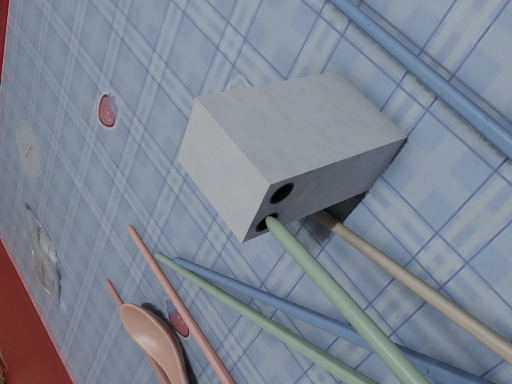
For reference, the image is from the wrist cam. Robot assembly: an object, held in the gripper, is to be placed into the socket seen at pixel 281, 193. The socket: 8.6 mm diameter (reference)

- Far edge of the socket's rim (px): (284, 197)
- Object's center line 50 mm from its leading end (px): (368, 330)

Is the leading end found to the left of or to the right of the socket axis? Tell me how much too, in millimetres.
Left, 9 mm

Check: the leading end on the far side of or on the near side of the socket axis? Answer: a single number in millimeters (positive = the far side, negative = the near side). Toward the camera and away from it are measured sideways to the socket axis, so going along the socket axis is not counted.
+4
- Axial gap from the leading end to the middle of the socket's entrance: 2 mm

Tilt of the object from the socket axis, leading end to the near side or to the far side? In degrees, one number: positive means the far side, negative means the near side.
+4

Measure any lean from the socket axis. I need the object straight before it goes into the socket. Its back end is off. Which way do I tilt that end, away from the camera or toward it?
Away from the camera.

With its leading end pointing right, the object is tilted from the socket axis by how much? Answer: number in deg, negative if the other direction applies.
-3

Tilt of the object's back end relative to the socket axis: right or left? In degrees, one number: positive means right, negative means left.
+3
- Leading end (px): (266, 217)
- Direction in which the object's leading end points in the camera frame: [-0.59, -0.65, 0.48]
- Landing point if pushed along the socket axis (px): (264, 214)
